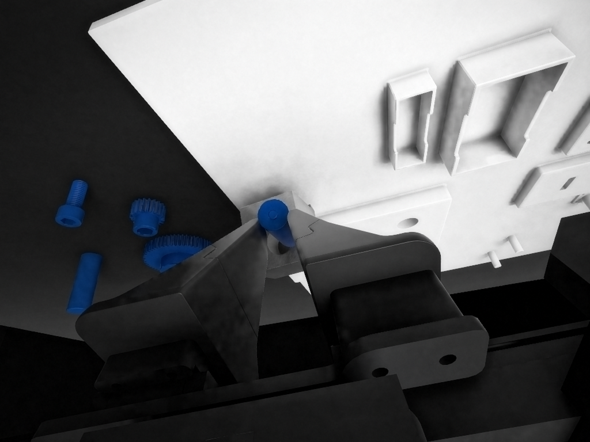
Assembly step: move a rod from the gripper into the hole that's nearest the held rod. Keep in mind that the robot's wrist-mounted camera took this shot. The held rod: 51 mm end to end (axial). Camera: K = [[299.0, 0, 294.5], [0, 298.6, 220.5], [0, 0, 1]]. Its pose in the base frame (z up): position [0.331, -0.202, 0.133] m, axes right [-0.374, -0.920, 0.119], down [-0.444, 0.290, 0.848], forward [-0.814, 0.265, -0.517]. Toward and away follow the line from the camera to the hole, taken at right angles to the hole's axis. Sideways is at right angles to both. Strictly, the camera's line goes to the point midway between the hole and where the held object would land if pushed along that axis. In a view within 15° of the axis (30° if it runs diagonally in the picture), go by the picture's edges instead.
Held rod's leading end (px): [290, 235]
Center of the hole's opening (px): [279, 240]
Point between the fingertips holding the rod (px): [278, 220]
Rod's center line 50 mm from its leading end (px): [273, 214]
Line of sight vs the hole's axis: 25°
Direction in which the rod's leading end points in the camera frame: [0.14, 0.23, 0.96]
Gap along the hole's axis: 1.6 mm
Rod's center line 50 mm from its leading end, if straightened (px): [251, 213]
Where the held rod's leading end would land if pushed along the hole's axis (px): [291, 235]
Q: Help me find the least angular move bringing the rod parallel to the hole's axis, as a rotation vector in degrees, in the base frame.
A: [-3, 4, 11]
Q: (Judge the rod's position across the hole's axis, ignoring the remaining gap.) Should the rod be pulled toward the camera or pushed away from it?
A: pushed
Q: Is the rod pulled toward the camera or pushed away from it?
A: pulled
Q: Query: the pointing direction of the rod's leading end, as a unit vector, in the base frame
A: [-0.94, 0.20, -0.29]
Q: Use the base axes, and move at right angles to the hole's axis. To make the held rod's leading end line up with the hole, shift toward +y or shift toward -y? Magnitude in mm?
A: +y, 7.9 mm
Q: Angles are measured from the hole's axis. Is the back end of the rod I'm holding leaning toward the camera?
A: Yes.
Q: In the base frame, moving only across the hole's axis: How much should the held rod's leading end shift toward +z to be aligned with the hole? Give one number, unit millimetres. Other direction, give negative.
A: 0.9
